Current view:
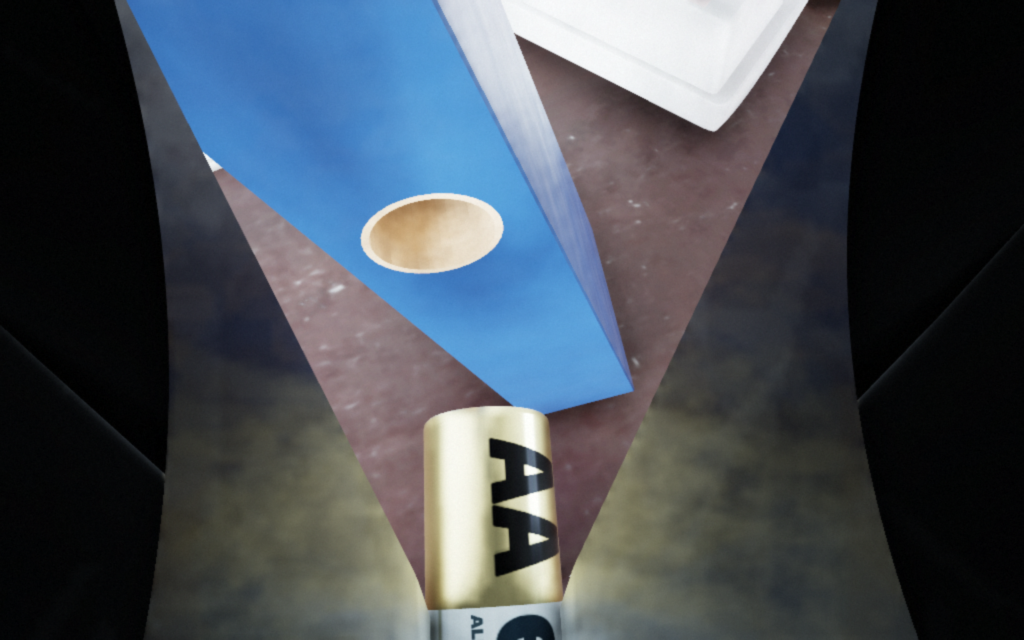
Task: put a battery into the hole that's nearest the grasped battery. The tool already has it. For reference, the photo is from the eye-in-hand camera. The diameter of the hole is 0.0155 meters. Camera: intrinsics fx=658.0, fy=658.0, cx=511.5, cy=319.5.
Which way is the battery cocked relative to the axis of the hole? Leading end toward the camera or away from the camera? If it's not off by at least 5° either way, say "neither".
neither
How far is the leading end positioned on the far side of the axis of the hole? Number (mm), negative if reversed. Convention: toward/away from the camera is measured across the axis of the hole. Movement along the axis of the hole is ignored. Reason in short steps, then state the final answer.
Leading end at (486, 420), hole at (433, 237)
Gap along the axis ≈ 23.7 mm
Pushed straight in, it lands at (457, 240)
Its miss has a component of 7.0 px away from the camera
Scale that way ≈ 4.38 px/mm
Offset = 7.0 / 4.38 = 1.6 mm
Answer: +1.6
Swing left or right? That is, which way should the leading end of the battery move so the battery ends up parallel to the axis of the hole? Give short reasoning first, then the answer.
Leading end at (486, 420)
20 mm back along its center line: (495, 618)
If it were straight, that would be at (517, 615)
The difference has a component of 22.4 px left
At about 10.17 px/mm, that's 22.4 / 10.17 = 2.2 mm
Its tail end leans asin(2.2 / 20) = 6° that way, so its leading end points right
Answer: left
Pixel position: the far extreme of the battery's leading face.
(487, 433)
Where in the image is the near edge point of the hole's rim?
(426, 199)
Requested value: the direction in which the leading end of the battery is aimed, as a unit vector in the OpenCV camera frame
[-0.06, -0.93, 0.37]
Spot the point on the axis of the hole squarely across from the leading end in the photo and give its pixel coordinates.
(459, 420)
